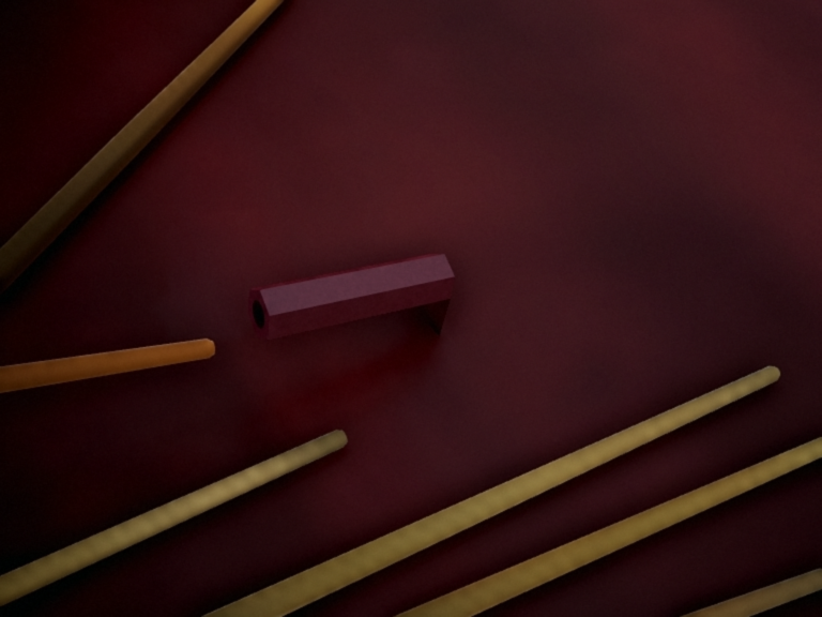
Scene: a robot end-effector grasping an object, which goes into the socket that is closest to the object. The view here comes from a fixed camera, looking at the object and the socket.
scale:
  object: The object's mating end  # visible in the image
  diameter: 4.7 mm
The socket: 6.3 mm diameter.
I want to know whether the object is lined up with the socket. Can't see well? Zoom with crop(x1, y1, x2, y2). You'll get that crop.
crop(70, 210, 300, 440)
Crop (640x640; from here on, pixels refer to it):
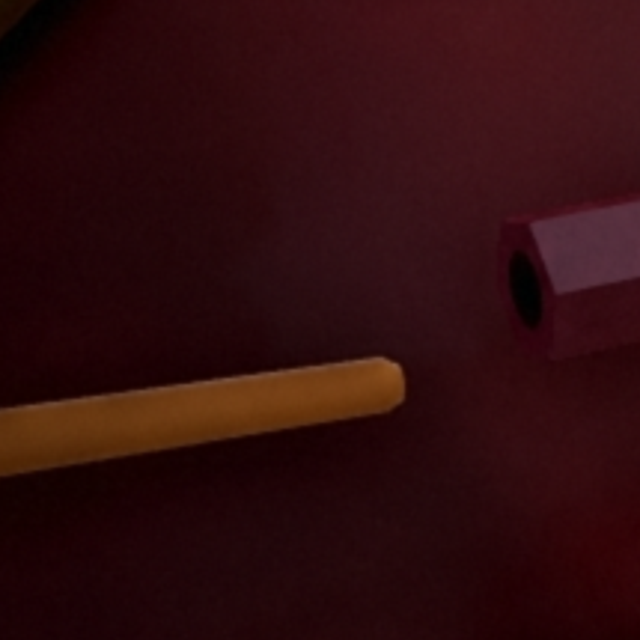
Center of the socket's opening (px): [525, 289]
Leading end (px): [397, 382]
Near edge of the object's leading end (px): [407, 380]
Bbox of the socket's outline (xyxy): [508, 249, 542, 329]
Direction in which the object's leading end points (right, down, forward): [0.82, -0.12, 0.55]
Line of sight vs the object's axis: 69 degrees
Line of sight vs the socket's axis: 69 degrees
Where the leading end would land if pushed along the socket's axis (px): [519, 355]
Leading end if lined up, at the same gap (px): [400, 315]
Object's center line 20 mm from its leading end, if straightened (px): [139, 440]
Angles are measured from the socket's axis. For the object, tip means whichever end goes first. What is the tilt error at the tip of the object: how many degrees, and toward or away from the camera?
3° away from the camera
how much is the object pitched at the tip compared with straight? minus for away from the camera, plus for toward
-3°
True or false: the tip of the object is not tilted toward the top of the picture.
True
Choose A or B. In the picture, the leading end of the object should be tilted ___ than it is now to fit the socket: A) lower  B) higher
B
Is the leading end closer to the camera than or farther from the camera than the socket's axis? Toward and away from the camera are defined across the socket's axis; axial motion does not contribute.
Farther
